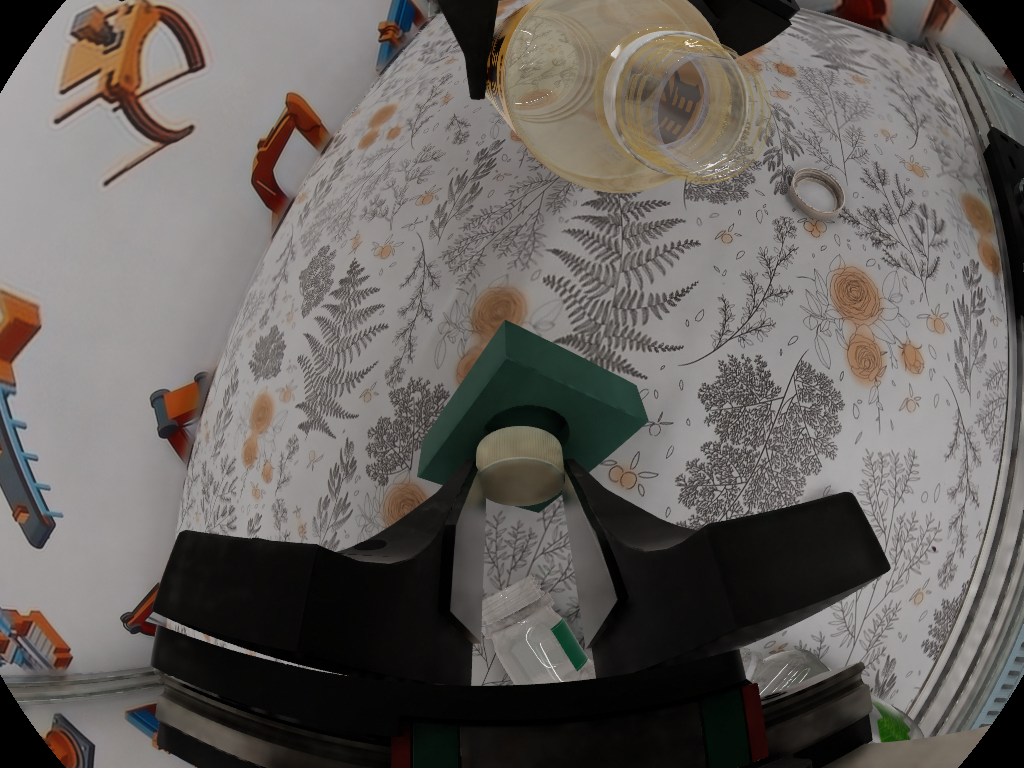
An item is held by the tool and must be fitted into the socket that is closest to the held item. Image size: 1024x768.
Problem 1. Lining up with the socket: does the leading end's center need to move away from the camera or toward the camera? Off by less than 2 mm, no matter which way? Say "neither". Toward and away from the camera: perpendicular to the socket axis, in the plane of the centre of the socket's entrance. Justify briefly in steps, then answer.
Leading end at [519, 453], socket at [526, 435]
Gap along the axis ≈ 4.6 mm
Pushed straight in, it lands at [518, 443]
Its miss has a component of 7.4 px away from the camera
Scale that way ≈ 1.77 px/mm
Offset = 7.4 / 1.77 = 4.2 mm
Answer: toward

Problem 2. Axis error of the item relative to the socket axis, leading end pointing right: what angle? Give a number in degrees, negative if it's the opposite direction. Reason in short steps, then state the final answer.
Leading end at [519, 453]
10 mm back along its center line: [520, 476]
If it were straight, that would be at [520, 476]
The difference has a component of 0.4 px left
At about 2.94 px/mm, that's 0.4 / 2.94 = 0.1 mm
Its rear end leans asin(0.1 / 10) = 1° that way, so its leading end points right
Answer: 1
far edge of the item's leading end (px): [520, 477]
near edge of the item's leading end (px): [517, 425]
